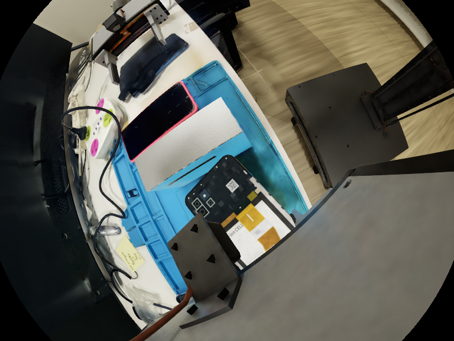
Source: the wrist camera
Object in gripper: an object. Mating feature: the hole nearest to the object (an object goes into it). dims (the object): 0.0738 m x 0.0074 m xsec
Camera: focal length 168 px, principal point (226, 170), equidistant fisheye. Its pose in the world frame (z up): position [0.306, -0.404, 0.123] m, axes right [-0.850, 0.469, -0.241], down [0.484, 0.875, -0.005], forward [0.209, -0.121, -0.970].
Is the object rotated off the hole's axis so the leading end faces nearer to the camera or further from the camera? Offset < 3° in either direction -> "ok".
further
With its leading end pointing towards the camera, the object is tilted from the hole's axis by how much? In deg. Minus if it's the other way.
-14
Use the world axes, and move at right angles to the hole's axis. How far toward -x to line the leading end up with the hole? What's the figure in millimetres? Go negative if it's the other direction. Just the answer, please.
-20.6
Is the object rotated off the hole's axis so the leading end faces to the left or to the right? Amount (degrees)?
left, 12°
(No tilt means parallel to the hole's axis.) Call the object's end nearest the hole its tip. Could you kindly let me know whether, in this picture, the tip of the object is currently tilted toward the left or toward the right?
The tip is tilted toward the left.
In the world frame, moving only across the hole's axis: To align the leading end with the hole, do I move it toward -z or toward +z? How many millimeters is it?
Can't tell exactly from this view: probably between 21.0 mm -z and 9.0 mm -z. A closer look or another angle would help.
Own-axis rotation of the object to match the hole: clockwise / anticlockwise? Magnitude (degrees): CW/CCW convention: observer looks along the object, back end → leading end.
0°
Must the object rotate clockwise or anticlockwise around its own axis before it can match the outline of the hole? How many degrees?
0°
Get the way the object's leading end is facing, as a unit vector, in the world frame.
[0.28, -0.95, -0.14]
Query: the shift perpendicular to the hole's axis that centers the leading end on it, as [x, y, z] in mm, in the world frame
[20.6, 0.0, -18.0]
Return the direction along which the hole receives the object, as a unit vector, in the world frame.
[0.00, -1.00, 0.00]
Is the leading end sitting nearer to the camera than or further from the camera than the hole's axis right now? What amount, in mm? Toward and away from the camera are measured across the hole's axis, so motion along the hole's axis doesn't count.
Hard to tell from this view: probably between 35.0 mm nearer and 11.0 mm nearer. I'd look again from closer, or from another side.
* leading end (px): (204, 177)
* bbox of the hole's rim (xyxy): [166, 155, 216, 185]
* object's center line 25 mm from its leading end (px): (219, 194)
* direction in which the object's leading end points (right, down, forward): [-0.65, -0.69, 0.31]
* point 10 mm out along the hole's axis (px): (193, 179)
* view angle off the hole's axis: 78°
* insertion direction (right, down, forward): [-0.47, -0.88, 0.12]
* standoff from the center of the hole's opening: 17.6 mm
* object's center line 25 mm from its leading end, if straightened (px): (215, 197)
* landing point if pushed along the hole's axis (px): (197, 162)
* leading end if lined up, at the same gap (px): (196, 184)
